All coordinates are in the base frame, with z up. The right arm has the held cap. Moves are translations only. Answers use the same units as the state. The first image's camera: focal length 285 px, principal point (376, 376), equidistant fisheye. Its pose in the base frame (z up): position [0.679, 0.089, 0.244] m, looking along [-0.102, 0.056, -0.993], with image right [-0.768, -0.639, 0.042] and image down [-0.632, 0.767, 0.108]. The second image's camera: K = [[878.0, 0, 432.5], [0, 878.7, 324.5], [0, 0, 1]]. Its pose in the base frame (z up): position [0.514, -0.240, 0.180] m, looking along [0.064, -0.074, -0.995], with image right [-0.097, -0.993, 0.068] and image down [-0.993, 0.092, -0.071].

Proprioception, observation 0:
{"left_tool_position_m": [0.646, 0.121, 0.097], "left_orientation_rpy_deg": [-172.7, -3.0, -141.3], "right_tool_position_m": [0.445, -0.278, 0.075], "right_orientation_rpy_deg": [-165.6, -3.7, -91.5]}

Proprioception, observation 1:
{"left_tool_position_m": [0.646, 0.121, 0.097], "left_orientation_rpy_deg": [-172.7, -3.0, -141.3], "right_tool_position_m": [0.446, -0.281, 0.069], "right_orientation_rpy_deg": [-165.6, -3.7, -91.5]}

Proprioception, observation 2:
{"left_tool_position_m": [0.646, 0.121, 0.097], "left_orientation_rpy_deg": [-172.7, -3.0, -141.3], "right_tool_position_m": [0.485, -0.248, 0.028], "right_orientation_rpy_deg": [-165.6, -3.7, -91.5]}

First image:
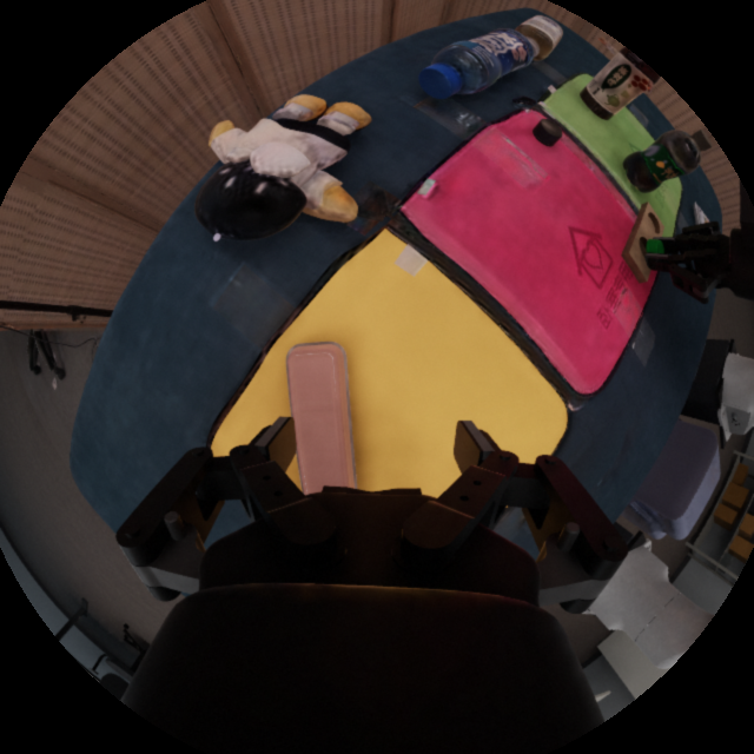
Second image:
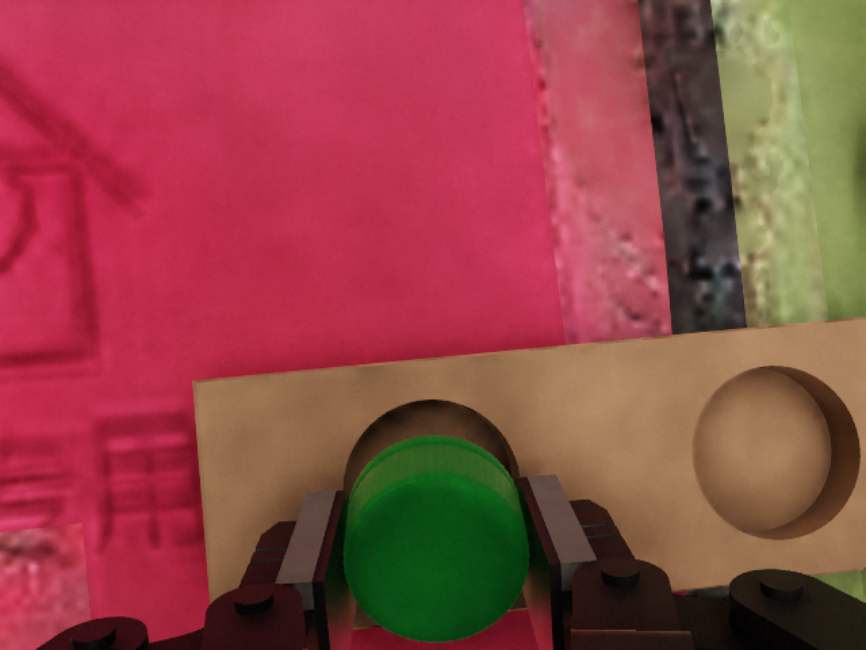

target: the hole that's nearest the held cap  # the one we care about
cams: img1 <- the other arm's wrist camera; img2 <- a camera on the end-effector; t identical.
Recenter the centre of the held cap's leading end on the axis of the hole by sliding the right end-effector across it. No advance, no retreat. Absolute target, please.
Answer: [0.489, -0.248, 0.028]
